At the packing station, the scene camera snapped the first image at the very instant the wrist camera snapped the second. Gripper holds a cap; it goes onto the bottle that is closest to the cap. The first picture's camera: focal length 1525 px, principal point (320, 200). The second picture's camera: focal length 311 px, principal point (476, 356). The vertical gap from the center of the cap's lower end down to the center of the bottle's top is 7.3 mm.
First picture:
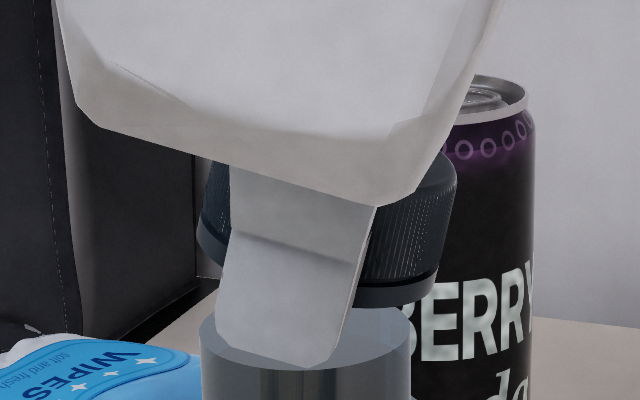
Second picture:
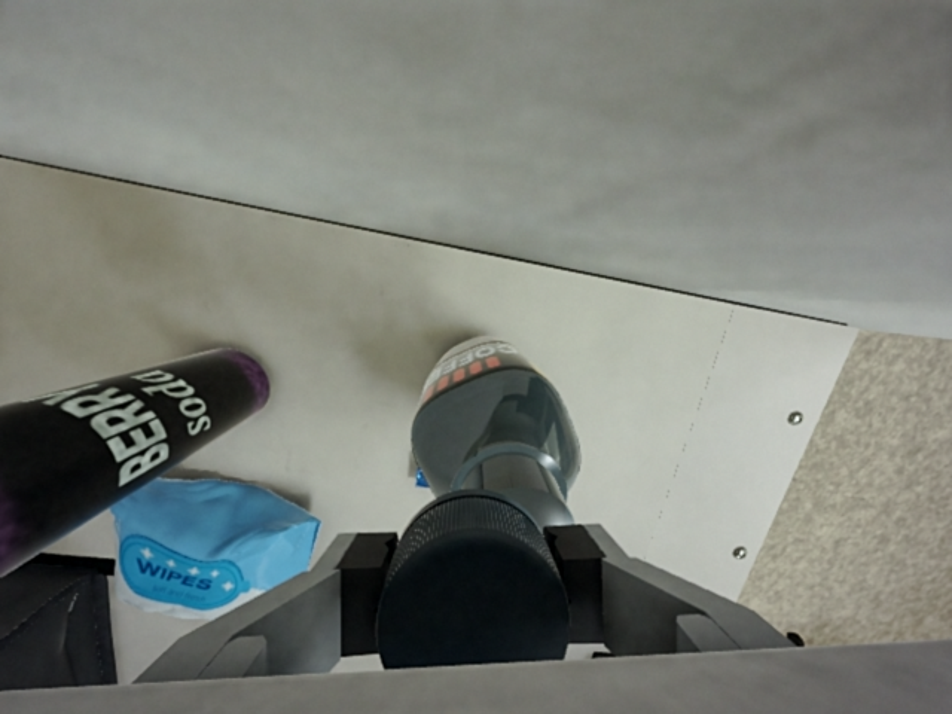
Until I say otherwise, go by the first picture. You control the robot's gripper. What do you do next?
Swing the cap's back end 13° to the left and 3° further from the camera, pivoting on its leading end. Shift the cap 2 mm to the left and 13 mm nearer to the camera. Then slide it straight on.
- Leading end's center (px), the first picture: (316, 254)
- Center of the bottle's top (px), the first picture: (304, 327)
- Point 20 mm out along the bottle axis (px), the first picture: (301, 203)
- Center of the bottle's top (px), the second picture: (518, 539)
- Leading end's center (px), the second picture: (471, 566)
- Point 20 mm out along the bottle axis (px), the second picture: (535, 613)
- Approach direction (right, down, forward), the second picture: [-0.05, -0.22, 0.97]
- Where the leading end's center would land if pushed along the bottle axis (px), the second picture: (470, 543)
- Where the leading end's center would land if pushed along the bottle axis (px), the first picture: (317, 296)
